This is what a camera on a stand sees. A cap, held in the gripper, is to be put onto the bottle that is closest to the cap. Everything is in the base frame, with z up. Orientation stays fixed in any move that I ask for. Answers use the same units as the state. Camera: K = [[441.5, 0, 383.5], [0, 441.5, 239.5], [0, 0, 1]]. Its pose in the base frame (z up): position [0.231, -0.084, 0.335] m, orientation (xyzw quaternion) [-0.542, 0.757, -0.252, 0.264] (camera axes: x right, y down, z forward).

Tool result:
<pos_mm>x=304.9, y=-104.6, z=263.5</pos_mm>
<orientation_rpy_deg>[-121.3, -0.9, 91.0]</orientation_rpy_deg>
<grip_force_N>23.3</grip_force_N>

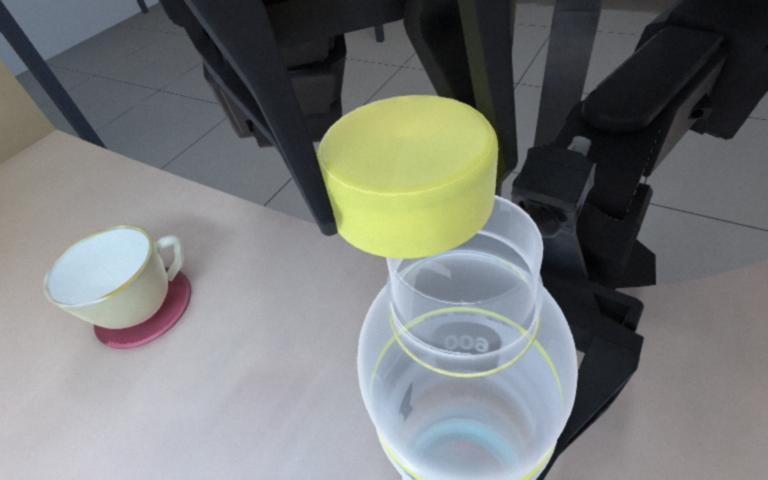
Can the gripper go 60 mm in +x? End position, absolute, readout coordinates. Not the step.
x=364.9, y=-104.6, z=263.5

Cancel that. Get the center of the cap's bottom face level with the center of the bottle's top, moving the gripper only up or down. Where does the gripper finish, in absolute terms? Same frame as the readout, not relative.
x=304.9, y=-104.6, z=259.9
